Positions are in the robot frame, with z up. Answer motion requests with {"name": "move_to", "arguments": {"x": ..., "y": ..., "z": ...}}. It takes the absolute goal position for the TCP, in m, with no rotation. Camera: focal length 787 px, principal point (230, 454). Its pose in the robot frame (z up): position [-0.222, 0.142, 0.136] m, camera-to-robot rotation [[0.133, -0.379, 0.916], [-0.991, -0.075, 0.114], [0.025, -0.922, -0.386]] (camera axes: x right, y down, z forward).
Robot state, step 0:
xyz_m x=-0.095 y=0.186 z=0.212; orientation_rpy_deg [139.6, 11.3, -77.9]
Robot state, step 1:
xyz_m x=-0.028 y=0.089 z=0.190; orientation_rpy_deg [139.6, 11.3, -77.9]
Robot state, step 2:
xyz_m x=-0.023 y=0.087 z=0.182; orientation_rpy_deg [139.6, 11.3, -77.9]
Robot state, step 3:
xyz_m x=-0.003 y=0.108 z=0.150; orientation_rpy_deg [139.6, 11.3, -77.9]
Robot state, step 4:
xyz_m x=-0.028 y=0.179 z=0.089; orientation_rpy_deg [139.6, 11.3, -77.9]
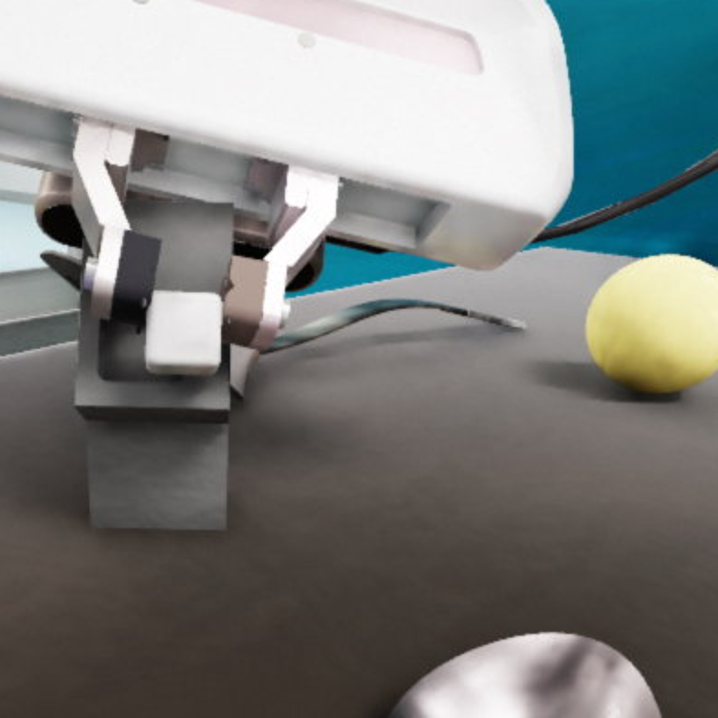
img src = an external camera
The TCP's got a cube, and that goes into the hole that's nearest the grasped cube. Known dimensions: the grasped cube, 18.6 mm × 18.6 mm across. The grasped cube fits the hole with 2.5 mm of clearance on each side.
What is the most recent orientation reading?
[139.6, 11.3, -77.9]
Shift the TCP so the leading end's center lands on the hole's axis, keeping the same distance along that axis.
{"name": "move_to", "arguments": {"x": -0.029, "y": 0.190, "z": 0.090}}
